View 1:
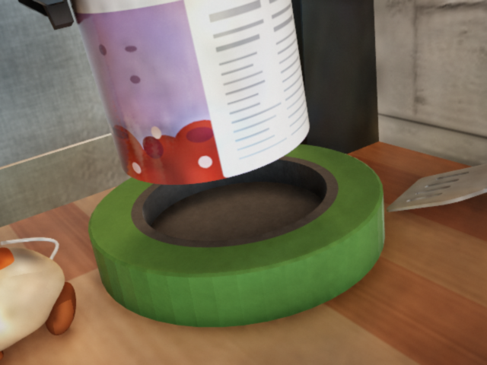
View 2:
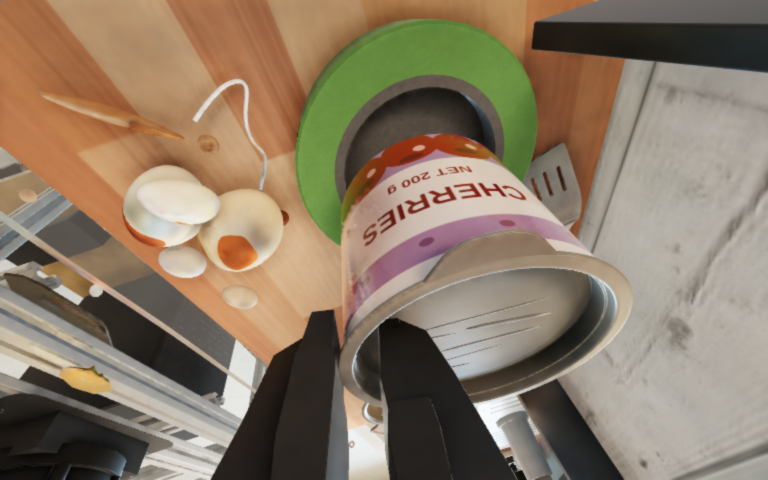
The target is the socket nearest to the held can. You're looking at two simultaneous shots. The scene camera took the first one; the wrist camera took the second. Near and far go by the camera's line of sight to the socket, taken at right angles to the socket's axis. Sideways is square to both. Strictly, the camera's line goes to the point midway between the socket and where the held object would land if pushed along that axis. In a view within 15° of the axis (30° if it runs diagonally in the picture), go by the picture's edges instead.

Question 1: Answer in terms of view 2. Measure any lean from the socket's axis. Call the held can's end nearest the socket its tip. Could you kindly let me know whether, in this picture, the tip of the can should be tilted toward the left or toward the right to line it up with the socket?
The tip should be tilted toward the left.
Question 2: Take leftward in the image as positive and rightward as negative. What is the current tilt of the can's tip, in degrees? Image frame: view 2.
-4.5°
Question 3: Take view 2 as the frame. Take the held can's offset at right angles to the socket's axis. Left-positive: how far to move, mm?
-8 mm
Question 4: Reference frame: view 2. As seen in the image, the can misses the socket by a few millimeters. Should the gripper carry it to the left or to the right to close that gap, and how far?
To the right, 8 mm
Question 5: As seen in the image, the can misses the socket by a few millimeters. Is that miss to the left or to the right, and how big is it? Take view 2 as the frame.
To the left, 8 mm
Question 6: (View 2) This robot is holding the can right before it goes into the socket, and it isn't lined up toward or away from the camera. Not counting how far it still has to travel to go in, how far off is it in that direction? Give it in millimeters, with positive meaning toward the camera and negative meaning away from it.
-2 mm
